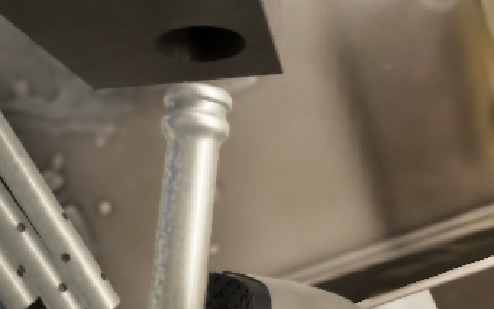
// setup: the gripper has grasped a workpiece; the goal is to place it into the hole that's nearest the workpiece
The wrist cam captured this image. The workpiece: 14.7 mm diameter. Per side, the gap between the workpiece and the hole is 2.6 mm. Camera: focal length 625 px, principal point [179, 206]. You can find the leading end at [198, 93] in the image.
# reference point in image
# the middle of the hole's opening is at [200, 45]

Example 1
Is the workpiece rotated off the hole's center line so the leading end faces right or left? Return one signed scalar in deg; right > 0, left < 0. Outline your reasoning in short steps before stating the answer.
Leading end at [198, 93]
30 mm back along its center line: [183, 231]
If it were straight, that would be at [198, 232]
The difference has a component of 14.4 px left
At about 4.78 px/mm, that's 14.4 / 4.78 = 3.0 mm
Its back end leans asin(3.0 / 30) = 6° that way, so its leading end points right
So: 6
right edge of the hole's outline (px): [246, 44]
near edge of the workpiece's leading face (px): [198, 81]
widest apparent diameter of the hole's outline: 91 px
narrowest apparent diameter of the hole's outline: 36 px
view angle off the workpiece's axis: 71 degrees
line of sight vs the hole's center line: 67 degrees
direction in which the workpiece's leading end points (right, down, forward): [0.11, -0.98, 0.15]
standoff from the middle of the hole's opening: 11.3 mm
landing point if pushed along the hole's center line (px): [198, 44]
